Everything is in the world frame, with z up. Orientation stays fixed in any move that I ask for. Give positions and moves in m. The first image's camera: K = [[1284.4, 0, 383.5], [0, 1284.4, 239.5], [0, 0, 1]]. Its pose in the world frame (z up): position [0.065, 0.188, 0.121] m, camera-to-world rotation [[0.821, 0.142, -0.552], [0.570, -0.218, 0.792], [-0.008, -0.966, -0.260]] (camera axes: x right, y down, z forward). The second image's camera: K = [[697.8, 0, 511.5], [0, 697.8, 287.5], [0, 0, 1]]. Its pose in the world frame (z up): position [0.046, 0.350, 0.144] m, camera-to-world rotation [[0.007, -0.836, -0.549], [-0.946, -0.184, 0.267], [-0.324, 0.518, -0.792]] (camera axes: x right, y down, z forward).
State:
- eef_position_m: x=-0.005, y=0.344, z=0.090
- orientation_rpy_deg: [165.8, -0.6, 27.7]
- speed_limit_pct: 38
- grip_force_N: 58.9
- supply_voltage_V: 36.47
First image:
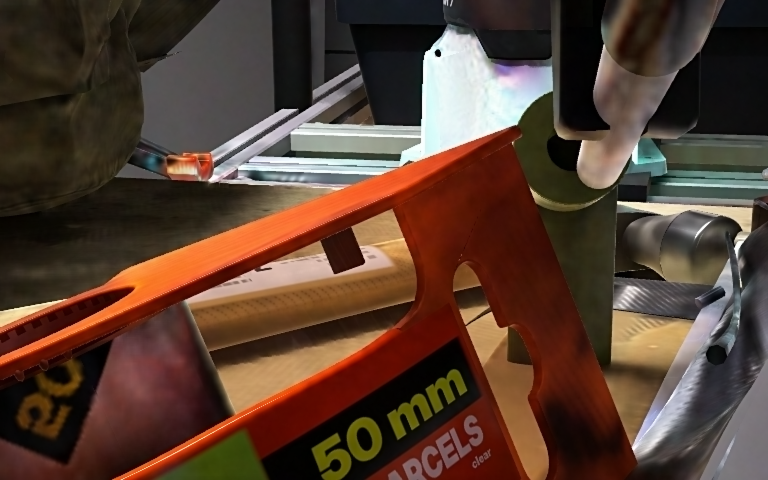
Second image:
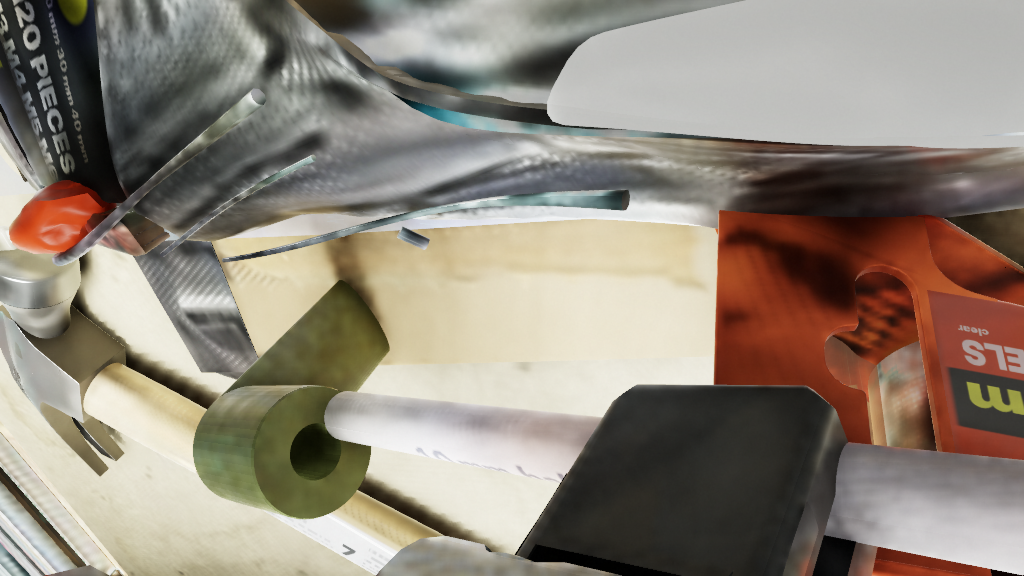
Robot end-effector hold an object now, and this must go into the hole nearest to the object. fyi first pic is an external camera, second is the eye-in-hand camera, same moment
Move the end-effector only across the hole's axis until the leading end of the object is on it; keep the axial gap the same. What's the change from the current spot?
x=-0.004, y=-0.001, z=0.005
